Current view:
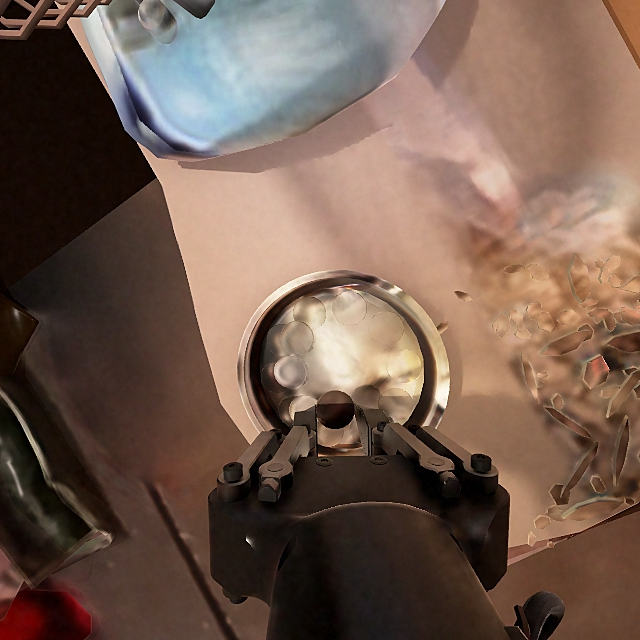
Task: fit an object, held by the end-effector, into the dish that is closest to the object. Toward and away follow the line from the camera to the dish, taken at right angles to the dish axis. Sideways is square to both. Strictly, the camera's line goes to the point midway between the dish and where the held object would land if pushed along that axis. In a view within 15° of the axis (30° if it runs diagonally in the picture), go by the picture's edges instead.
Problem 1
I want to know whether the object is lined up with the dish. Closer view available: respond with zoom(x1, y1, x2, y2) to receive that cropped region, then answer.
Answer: zoom(150, 250, 500, 600)
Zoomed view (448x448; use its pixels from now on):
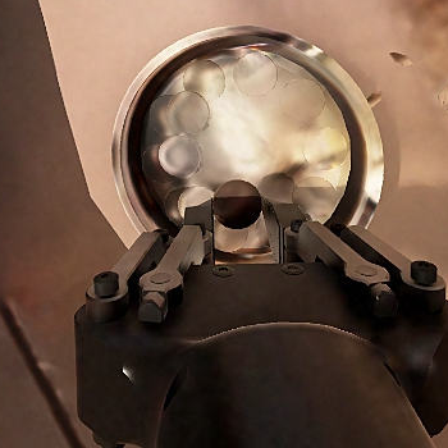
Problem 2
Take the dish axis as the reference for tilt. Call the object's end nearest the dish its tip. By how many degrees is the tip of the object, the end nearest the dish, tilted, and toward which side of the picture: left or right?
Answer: 10.3° to the left
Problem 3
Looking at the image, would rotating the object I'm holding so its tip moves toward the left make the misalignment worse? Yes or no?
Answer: Yes
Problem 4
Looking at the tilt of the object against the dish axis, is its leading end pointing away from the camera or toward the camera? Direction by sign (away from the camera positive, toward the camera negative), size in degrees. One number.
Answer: 6.6
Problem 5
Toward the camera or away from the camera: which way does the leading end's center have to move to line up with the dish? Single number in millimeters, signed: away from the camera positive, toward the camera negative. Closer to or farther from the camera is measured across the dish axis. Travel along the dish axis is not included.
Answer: -10.7
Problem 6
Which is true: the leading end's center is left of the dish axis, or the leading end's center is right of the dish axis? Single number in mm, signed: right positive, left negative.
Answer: 6.8
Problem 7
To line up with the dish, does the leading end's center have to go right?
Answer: no
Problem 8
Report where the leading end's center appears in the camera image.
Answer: x=236, y=203
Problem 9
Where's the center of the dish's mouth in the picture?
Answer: x=240, y=163
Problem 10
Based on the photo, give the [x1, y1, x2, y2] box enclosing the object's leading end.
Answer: [211, 179, 262, 228]
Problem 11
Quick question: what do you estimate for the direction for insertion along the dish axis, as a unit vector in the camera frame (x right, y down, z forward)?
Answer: [0.19, -0.13, 0.97]
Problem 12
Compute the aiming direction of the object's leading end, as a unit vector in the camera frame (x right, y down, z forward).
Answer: [-0.02, -0.10, 0.99]
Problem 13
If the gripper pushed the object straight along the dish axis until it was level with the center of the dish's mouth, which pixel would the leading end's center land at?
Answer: x=244, y=185
